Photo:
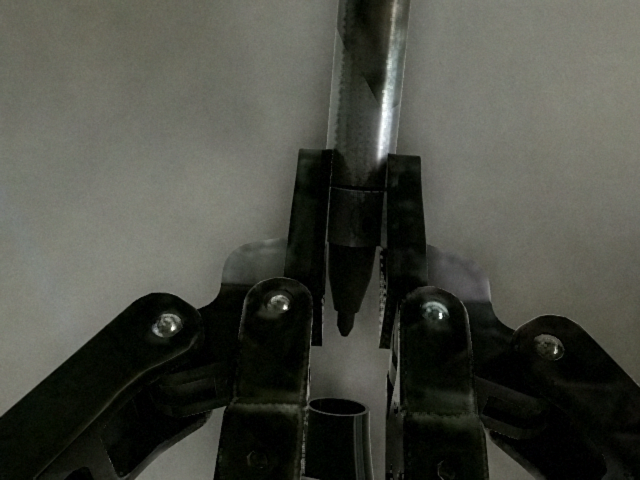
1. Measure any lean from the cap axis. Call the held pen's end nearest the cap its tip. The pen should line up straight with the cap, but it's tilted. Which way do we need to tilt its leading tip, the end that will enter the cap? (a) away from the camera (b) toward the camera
b
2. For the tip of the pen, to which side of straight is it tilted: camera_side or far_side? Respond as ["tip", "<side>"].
["tip", "far_side"]
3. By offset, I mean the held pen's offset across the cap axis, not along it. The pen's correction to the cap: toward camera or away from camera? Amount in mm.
Away from camera, 2.9 mm.
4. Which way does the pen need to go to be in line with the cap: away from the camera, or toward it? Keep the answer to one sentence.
It needs to go away from the camera.
